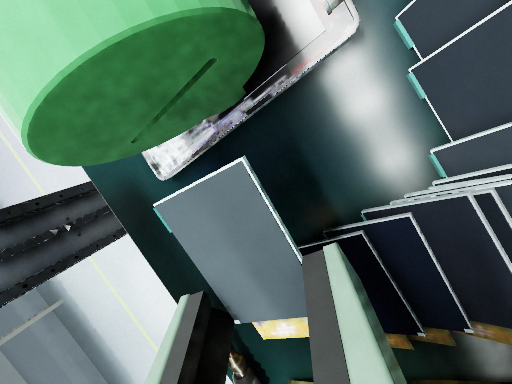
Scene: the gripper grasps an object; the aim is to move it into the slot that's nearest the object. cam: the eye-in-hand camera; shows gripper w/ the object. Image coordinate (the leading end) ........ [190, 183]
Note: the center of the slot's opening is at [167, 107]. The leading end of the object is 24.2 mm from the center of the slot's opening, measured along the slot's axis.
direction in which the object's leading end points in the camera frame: [-0.50, -0.84, -0.21]
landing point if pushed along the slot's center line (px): [148, 119]
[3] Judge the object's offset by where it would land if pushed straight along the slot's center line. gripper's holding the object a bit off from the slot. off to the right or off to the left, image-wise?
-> to the left
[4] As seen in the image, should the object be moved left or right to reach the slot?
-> Right
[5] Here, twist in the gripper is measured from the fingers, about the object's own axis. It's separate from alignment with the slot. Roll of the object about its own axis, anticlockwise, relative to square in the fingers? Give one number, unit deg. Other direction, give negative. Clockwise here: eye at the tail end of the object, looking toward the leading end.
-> 8
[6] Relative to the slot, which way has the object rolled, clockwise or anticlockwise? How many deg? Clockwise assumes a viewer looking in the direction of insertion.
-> 1° clockwise
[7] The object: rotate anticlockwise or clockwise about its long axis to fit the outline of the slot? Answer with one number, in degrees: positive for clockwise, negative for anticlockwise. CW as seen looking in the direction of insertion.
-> -1
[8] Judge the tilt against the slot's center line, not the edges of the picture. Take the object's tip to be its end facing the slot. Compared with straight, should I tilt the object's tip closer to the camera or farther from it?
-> Farther from the camera.
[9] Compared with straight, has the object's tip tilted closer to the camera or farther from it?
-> Closer to the camera.
